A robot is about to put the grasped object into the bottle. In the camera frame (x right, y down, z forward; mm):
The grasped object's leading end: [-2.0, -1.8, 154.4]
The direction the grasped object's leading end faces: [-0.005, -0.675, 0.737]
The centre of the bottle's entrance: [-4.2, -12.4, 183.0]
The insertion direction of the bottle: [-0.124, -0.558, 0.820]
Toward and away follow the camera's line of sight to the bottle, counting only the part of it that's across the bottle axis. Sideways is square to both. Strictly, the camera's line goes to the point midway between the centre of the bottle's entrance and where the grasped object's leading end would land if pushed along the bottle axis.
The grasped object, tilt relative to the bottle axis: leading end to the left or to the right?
right

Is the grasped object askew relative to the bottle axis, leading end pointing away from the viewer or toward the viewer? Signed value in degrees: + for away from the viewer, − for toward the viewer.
-7

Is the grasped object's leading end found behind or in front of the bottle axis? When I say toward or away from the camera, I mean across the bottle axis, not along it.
in front
